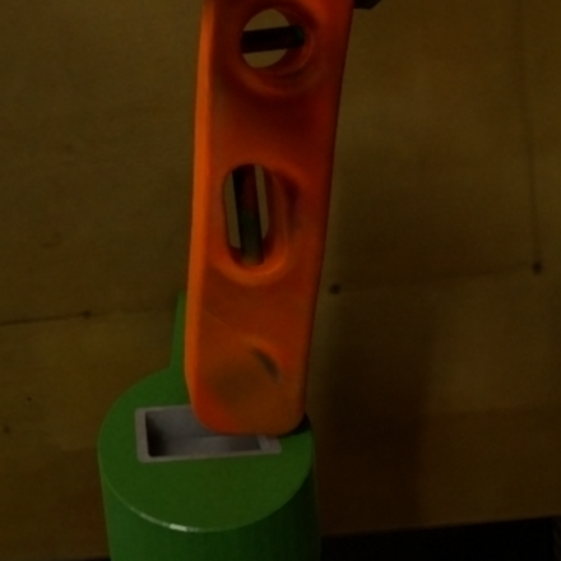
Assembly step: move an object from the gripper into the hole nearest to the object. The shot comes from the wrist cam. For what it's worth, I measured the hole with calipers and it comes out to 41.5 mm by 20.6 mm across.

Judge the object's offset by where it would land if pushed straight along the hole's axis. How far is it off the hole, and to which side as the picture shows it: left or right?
13 mm to the right

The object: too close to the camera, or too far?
Too far

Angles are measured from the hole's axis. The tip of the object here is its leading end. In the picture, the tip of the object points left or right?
left

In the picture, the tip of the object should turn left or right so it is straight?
right

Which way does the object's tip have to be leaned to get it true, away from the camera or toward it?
Toward

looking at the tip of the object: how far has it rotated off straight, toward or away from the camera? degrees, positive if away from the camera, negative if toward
+2°
